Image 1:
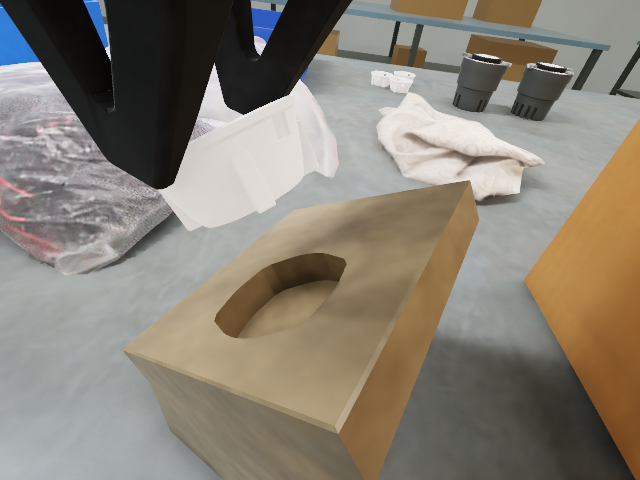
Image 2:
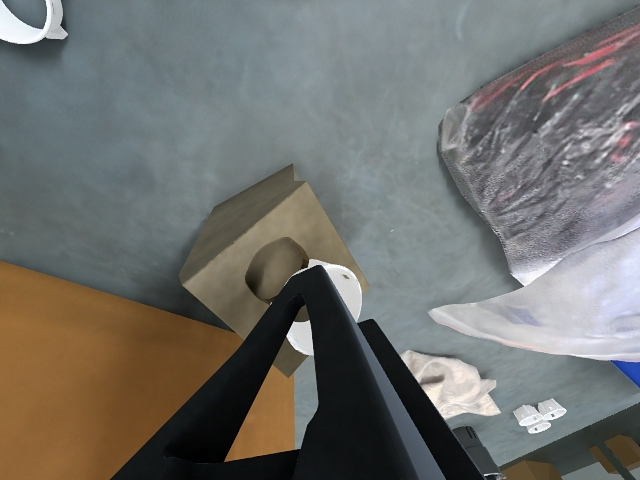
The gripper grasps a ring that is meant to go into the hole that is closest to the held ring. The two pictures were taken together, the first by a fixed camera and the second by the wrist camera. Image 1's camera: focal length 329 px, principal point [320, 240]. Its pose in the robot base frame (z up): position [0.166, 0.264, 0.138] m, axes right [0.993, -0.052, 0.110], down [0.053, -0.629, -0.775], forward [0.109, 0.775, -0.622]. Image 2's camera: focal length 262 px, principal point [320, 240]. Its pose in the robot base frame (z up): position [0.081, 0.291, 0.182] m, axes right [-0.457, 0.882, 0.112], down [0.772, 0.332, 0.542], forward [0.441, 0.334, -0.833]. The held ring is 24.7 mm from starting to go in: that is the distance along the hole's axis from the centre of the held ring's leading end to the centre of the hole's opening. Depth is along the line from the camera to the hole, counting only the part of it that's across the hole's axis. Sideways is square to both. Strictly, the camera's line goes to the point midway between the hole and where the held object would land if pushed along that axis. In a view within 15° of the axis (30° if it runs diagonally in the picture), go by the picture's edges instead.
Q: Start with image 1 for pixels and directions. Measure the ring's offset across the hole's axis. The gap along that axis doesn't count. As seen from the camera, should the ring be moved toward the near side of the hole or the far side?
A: near
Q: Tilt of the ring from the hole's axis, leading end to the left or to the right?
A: Right
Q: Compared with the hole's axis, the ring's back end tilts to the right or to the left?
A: Left
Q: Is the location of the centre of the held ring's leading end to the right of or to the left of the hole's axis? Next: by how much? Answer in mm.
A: Right, 5 mm
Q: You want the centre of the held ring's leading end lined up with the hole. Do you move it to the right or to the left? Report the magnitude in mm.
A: Left, 5 mm
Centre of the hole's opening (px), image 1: [280, 289]
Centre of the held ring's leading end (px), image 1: [254, 198]
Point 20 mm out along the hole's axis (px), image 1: [245, 225]
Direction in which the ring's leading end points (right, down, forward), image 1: [0.42, 0.83, 0.37]
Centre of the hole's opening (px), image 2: [280, 272]
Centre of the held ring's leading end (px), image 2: [306, 296]
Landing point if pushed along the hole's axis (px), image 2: [283, 280]
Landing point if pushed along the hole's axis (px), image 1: [294, 278]
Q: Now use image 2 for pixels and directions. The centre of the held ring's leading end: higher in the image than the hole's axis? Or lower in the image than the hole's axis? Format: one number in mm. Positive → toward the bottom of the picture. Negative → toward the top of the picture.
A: 3
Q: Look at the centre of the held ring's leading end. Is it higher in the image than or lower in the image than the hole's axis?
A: Lower
